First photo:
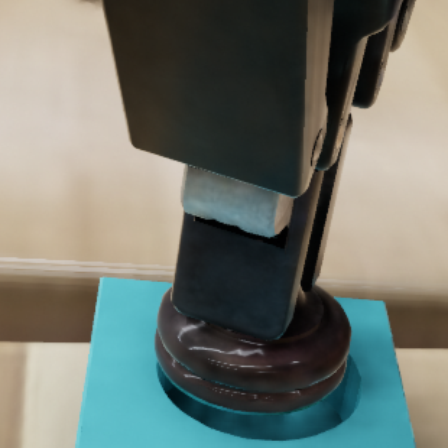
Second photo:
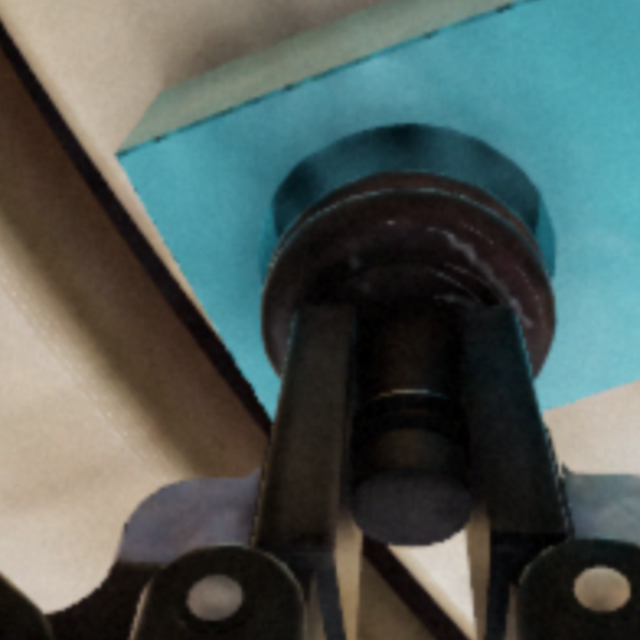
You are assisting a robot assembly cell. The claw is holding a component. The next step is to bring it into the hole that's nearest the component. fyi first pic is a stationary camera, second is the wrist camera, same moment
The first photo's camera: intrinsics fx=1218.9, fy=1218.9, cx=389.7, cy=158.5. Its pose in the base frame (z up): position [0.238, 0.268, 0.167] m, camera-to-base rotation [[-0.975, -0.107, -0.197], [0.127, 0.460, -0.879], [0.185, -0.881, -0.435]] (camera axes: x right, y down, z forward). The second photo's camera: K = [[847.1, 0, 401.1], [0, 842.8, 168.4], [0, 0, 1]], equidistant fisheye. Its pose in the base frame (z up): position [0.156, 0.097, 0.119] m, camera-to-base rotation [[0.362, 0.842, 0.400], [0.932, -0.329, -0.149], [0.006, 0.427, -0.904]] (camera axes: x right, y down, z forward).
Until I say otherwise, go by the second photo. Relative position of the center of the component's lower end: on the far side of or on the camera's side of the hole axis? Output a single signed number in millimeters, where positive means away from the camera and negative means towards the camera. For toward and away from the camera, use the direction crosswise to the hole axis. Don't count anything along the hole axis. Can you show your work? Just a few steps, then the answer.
The second photo: leading end at (407, 290), hole at (407, 264)
The first photo: leading end at (250, 358), hole at (260, 372)
Let g be the gap along the axis, d the offset away from the second photo's camera, and s the offset to the right in the second photo
s ≈ -0.1 mm
In the second photo it looks 3.4 mm out along the axis: 0.53 g + 0.85 d = 3.4
In the first photo it looks 2.3 mm out along the axis: 0.8 g + 0.13 d - 0.58 s = 2.3
Solving: g = 2.4 mm, d = 2.5 mm
Answer: 2.5
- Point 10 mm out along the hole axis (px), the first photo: (267, 330)
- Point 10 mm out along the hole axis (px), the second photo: (408, 307)
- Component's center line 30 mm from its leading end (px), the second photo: (409, 451)
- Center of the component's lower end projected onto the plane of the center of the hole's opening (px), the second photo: (407, 280)
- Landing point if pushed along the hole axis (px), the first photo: (248, 368)
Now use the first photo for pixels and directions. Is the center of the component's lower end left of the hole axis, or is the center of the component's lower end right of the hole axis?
Left
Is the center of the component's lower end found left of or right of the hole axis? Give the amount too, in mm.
Left, 2.4 mm
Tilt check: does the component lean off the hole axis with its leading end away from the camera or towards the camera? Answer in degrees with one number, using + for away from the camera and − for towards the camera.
0
